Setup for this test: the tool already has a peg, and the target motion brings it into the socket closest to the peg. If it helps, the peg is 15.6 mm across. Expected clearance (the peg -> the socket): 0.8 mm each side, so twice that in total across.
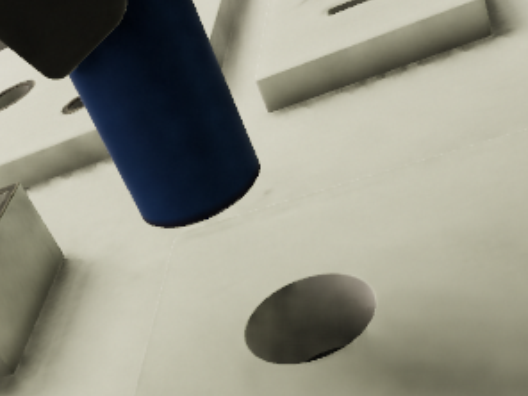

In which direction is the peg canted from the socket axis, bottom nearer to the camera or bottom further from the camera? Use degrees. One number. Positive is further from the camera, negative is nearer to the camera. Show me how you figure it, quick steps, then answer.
If it were straight, the peg would be seen about 64° from end-on
It's seen about 64° from end-on
Its top leans 64 - 64 = 0°
=> 0

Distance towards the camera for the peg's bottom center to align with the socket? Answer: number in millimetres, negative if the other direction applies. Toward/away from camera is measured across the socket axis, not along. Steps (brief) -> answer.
Bottom at (200, 191), socket at (307, 316)
Gap along the axis ≈ 21.3 mm
Pushed straight in, it lands at (262, 318)
Its miss has a component of 16.0 px further from the camera
Scale that way ≈ 4.48 px/mm
Offset = 16.0 / 4.48 = 3.6 mm
=> +3.6

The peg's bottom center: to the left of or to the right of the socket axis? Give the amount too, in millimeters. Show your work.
Bottom at (200, 191), socket at (307, 316)
Gap along the axis ≈ 21.3 mm
Pushed straight in, it lands at (262, 318)
Its miss has a component of 42.6 px to the left
Scale that way ≈ 7.64 px/mm
Offset = 42.6 / 7.64 = 5.6 mm
=> left, 5.6 mm

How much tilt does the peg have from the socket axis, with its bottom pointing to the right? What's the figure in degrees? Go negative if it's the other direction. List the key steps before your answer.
Bottom at (200, 191)
20 mm back along its center line: (132, 44)
If it were straight, that would be at (130, 45)
The difference has a component of 2.2 px to the right
At about 9.15 px/mm, that's 2.2 / 9.15 = 0.2 mm
Its top leans asin(0.2 / 20) = 1° that way, so its bottom points to the left
=> -1

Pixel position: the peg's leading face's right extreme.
(260, 164)

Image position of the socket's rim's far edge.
(290, 282)

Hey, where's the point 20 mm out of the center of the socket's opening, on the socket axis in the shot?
(253, 192)

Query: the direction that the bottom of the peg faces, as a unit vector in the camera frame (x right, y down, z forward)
[0.44, 0.75, 0.49]

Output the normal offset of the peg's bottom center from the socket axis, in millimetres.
6.6 mm

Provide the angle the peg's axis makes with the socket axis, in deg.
1°
